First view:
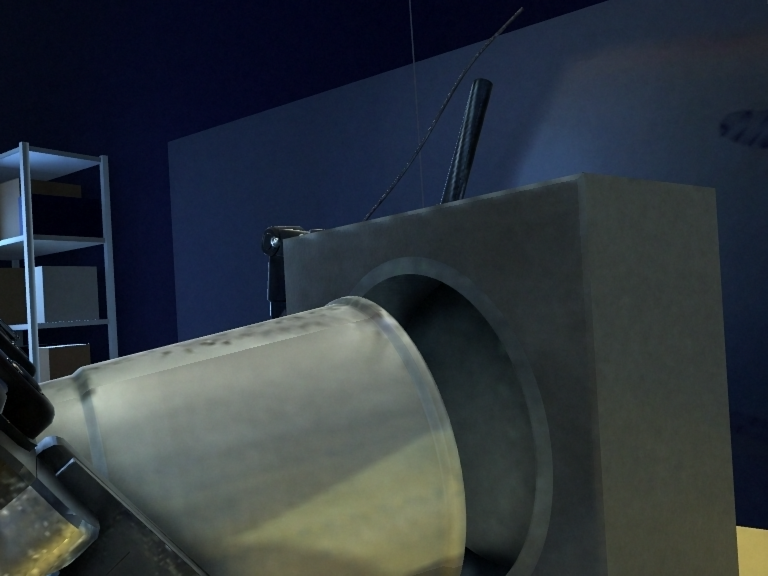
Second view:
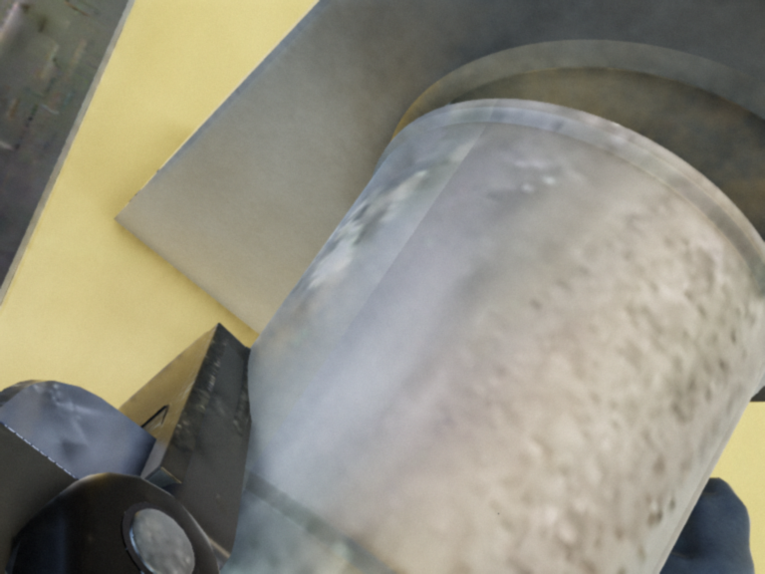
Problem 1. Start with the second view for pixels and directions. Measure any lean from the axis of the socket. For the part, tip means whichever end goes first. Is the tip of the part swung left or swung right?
It's swung right.

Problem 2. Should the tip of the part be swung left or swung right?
It should be swung left.

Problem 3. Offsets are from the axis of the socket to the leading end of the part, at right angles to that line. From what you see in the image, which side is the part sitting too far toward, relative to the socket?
The left
